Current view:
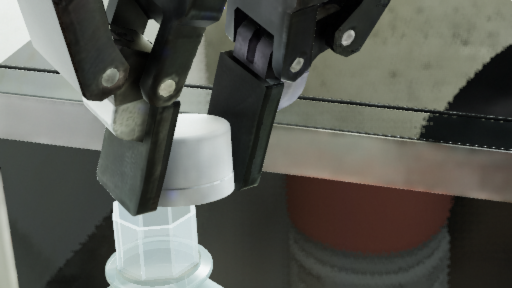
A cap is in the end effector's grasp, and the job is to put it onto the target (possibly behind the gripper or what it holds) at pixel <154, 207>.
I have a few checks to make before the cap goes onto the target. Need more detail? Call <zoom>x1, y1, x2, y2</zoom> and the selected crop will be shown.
<zoom>70, 58, 300, 288</zoom>
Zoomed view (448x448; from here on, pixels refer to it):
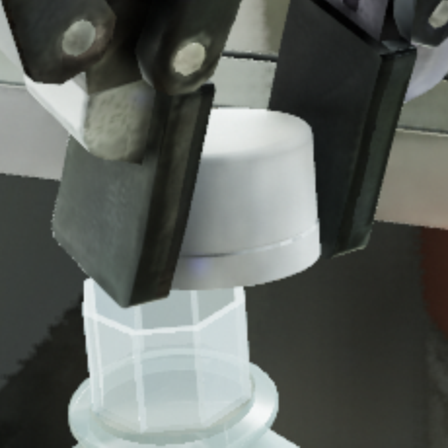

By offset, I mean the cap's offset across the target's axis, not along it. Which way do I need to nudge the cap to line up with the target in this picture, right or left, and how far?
Left, 8.3 mm

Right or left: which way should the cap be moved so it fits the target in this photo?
left

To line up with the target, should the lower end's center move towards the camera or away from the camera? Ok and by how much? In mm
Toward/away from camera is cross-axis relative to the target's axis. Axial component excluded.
0.6 mm towards

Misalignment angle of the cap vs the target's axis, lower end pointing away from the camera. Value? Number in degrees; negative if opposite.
-13

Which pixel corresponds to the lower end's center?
x=217, y=259

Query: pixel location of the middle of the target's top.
x=163, y=290

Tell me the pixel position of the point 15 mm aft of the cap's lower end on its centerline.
x=210, y=163

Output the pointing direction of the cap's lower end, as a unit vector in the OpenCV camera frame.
[0.05, 0.97, 0.25]

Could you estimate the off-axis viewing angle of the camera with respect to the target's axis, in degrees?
60

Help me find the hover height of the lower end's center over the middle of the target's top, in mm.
4.3

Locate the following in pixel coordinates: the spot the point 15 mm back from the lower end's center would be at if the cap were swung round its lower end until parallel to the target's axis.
x=210, y=171

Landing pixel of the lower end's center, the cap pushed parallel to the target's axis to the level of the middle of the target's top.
x=218, y=284

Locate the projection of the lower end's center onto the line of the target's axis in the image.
x=161, y=266
